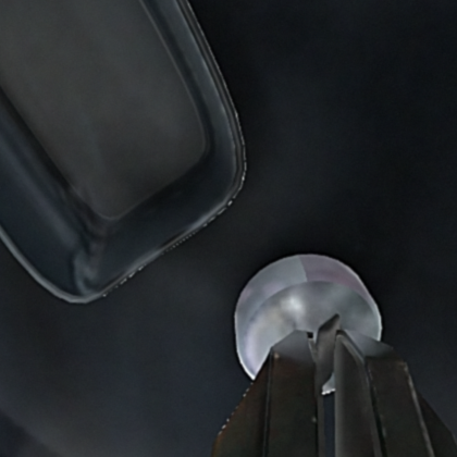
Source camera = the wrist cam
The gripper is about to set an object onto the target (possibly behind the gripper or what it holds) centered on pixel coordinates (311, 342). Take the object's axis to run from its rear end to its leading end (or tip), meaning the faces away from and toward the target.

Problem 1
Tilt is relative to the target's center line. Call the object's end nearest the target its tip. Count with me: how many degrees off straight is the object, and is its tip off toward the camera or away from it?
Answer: 21 degrees, away from the camera.
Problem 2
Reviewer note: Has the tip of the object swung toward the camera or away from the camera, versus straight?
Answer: The tip has swung 21° away from the camera.
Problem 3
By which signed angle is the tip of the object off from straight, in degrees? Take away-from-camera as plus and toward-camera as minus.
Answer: +21°
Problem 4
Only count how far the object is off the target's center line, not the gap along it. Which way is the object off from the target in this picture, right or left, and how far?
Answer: Right, 2.6 mm
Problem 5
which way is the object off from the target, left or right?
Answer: right
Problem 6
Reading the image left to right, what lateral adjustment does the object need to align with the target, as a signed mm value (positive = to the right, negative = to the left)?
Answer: -2.6 mm
